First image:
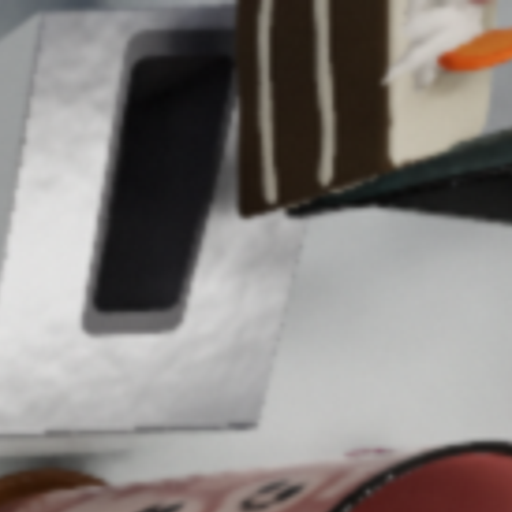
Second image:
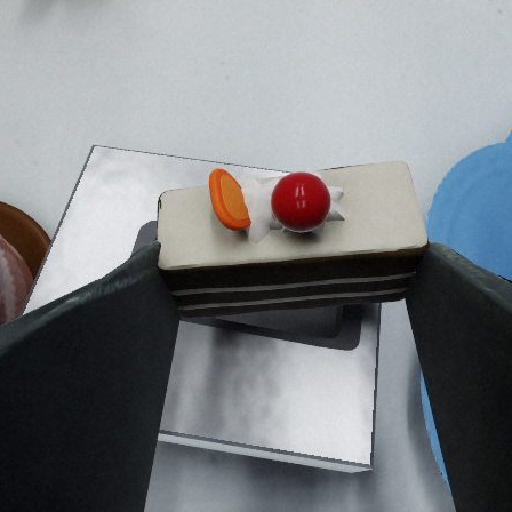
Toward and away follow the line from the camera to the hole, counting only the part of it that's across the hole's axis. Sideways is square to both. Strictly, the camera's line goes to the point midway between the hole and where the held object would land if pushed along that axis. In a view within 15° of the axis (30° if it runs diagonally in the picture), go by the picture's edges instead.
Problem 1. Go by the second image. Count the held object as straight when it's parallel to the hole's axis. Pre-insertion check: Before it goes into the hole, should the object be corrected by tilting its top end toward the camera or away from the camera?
Its top end should be tilted 3° toward the camera.

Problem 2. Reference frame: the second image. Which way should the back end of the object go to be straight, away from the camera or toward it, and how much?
Toward the camera, 3 degrees.

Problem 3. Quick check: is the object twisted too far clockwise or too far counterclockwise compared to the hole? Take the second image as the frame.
counterclockwise

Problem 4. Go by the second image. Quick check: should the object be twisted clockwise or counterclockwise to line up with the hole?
clockwise

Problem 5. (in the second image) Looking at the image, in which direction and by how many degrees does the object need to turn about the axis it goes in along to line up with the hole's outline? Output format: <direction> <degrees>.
clockwise 14

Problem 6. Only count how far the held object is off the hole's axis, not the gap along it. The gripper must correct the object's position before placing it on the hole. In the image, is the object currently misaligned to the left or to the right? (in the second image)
To the right

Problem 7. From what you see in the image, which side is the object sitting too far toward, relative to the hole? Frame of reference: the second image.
The right

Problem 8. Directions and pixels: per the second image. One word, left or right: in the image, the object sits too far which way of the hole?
right

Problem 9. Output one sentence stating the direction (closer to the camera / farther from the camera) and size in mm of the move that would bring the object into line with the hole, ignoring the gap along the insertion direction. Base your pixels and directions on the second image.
Move it 7 mm farther from the camera.
